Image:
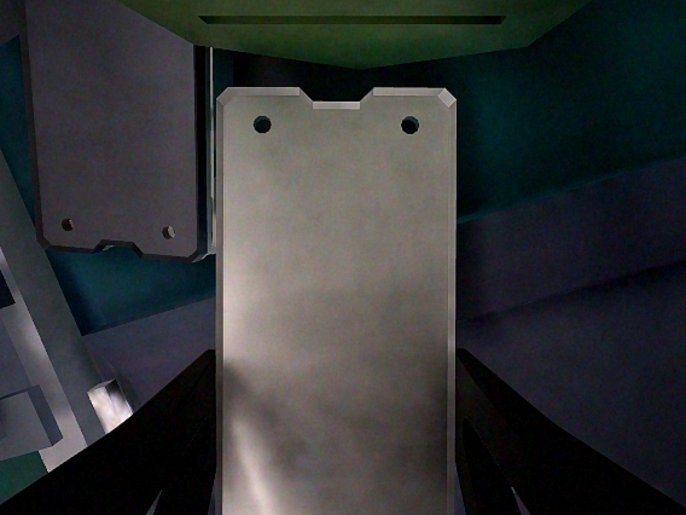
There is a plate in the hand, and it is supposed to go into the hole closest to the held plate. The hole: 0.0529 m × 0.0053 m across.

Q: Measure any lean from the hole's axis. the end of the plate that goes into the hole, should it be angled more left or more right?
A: right
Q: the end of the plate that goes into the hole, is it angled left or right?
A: left
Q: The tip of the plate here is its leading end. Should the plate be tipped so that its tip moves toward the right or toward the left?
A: Its tip should move toward the right.
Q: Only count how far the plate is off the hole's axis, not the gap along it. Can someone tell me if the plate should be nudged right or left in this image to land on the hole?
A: It should be nudged right.
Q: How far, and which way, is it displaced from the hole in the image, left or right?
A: 1.9 mm left
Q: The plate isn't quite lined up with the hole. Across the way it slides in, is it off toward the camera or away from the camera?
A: away
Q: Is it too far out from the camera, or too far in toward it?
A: Too far out from the camera, 19.6 mm.
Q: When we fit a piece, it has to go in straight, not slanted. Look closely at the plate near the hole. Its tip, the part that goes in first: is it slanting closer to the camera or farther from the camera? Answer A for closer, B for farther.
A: B
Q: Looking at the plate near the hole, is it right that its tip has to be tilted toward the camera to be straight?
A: Yes
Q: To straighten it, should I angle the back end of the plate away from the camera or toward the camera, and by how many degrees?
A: Away from the camera, 10.6 degrees
